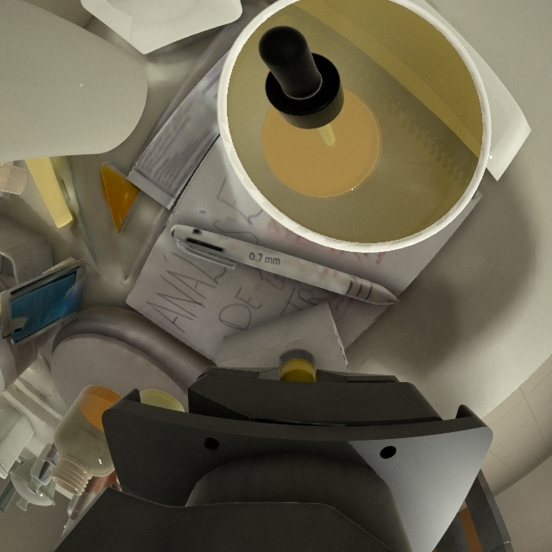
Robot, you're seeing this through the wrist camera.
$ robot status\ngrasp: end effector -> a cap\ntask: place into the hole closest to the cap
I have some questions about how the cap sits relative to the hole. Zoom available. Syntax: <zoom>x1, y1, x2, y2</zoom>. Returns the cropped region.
<zoom>250, 320, 350, 420</zoom>
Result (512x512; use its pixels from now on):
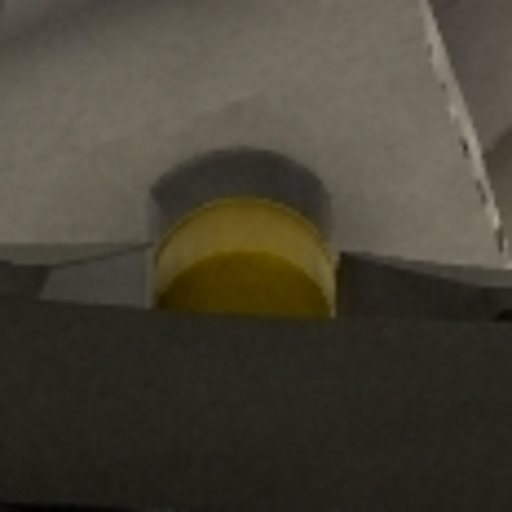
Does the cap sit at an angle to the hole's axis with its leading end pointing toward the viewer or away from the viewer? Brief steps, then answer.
Leading end at [242, 286]
10 mm back along its center line: [242, 312]
If it were straight, that would be at [245, 346]
The difference has a component of 27.5 px toward the viewer
At about 6.37 px/mm, that's 27.5 / 6.37 = 4.3 mm
Its back end leans asin(4.3 / 10) = 25° that way, so its leading end points away from the viewer
Answer: away
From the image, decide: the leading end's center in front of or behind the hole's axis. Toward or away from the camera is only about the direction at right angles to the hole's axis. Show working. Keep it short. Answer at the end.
Leading end at [242, 286], hole at [237, 223]
Gap along the axis ≈ 7.2 mm
Pushed straight in, it lands at [240, 246]
Its miss has a component of 22.6 px away from the viewer
Scale that way ≈ 6.27 px/mm
Offset = 22.6 / 6.27 = 3.6 mm
Answer: behind
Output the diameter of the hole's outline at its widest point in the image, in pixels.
195
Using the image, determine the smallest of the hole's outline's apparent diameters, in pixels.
146
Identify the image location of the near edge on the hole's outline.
[234, 147]
